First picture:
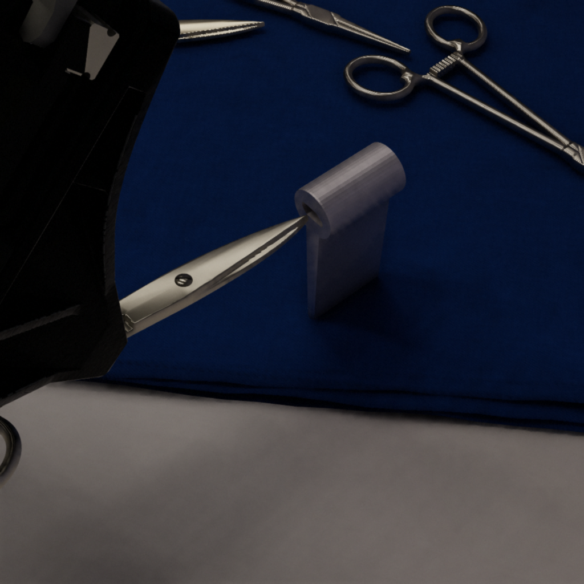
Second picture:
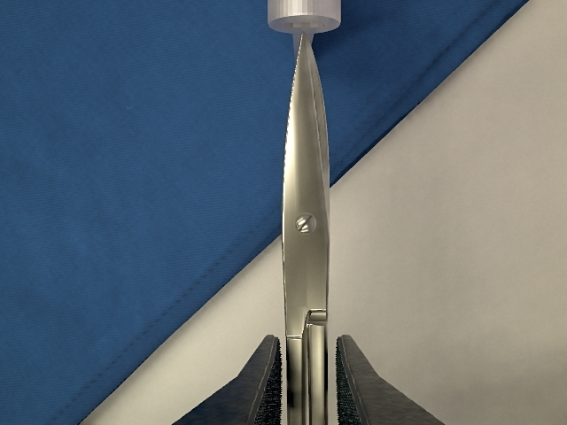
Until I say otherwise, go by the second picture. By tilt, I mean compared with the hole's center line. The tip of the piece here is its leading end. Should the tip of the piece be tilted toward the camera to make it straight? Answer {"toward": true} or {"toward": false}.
{"toward": true}
